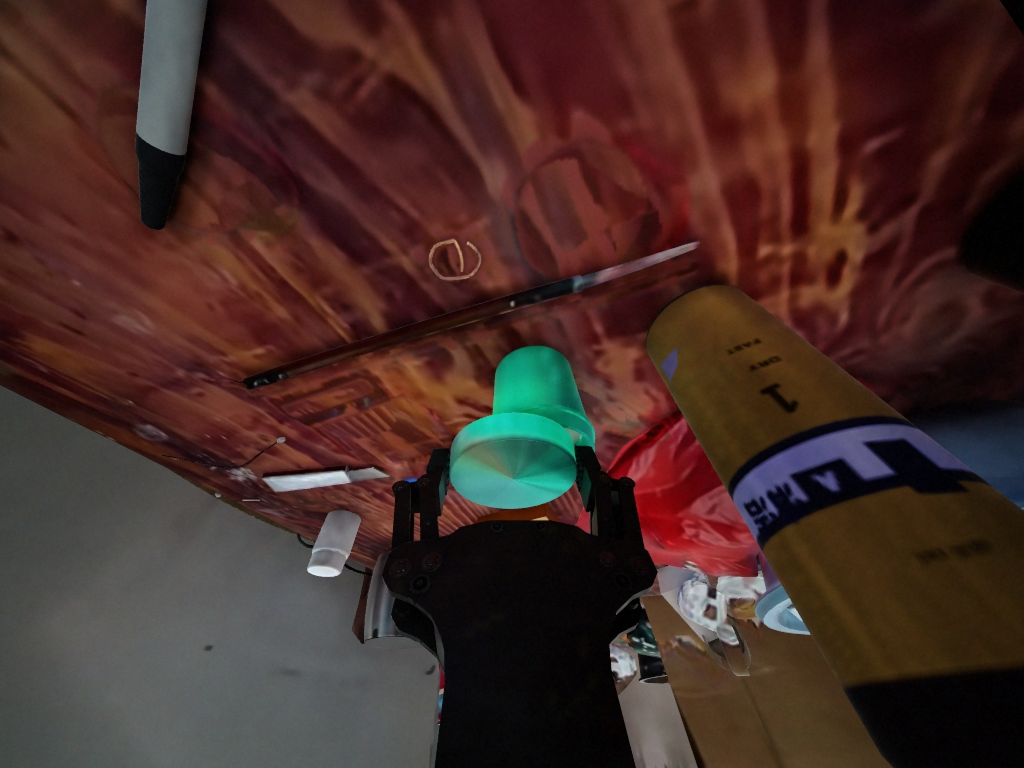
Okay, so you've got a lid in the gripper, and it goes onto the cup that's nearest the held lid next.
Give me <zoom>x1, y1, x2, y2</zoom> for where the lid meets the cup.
<zoom>330, 310, 670, 650</zoom>
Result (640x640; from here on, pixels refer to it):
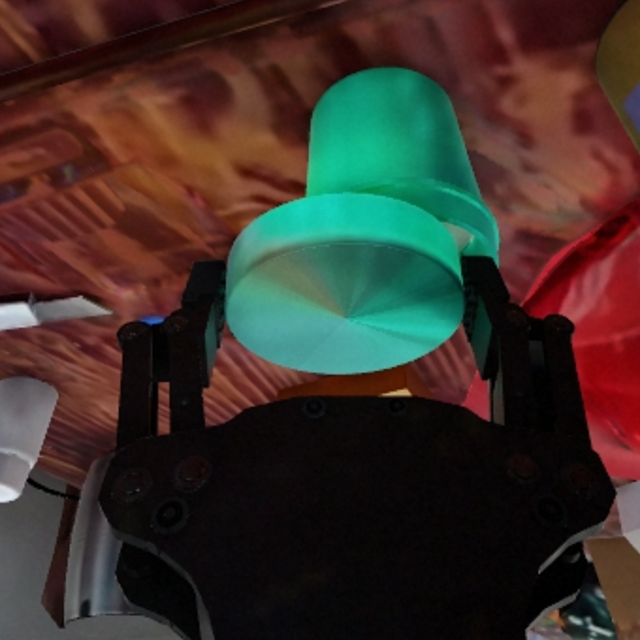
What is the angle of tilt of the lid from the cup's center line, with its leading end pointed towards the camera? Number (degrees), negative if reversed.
1
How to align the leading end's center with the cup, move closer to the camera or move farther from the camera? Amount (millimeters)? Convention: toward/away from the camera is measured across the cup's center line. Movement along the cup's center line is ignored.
Farther, 10.3 mm
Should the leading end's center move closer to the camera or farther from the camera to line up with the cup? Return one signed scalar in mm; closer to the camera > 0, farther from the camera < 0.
-10.3
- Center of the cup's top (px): (400, 277)
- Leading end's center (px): (343, 270)
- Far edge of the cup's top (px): (401, 329)
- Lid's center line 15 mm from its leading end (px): (345, 317)
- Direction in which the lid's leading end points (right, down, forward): [-0.03, -0.67, 0.74]
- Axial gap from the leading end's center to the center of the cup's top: 3.5 mm
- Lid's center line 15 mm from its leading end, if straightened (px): (345, 317)
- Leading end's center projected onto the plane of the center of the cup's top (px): (343, 260)
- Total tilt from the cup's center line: 1 deg
